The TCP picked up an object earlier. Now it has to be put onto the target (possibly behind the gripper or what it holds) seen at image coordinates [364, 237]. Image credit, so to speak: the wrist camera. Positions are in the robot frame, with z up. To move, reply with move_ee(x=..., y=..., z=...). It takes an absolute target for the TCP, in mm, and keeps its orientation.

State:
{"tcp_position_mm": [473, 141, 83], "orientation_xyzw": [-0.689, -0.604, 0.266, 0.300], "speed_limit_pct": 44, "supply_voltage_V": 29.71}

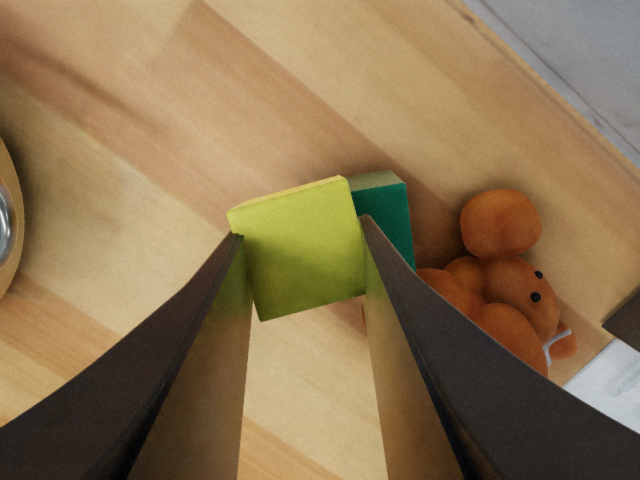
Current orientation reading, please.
[-0.689, -0.604, 0.266, 0.300]

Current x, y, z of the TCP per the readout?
[473, 141, 83]

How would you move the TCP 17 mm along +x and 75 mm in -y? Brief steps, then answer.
Now at [473, 141, 83]
Move by [17, -75, 0]
x: 473 + 17 = 490
y: 141 - 75 = 66
z: 83 + 0 = 83
Final answer: move_ee(x=490, y=66, z=83)
